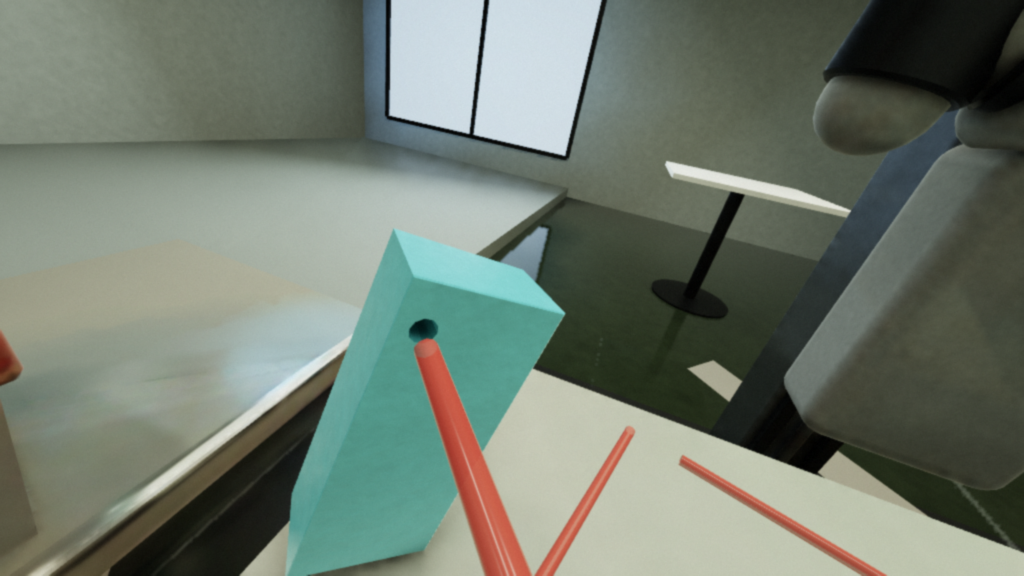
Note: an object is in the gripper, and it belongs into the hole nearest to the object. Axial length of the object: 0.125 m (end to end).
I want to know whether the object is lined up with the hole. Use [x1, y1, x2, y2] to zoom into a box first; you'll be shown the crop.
[330, 280, 510, 460]
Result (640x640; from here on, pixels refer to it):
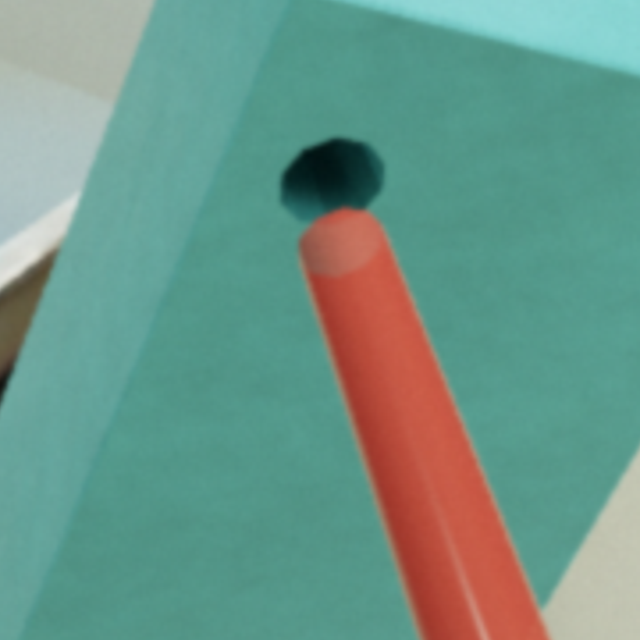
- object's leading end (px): (340, 243)
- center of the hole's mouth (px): (333, 182)
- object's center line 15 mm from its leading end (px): (404, 417)
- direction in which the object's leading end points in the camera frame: [-0.42, -0.51, 0.75]
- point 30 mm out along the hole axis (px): (472, 559)

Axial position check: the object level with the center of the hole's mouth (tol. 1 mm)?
no
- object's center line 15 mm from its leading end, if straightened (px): (401, 413)
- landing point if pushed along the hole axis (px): (329, 212)

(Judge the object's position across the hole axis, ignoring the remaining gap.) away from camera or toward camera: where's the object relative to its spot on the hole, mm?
away from camera, 2 mm

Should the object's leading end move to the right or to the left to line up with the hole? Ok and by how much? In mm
right, 1 mm

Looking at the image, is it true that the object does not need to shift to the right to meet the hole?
No

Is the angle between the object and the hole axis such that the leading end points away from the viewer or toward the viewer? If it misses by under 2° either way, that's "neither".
neither
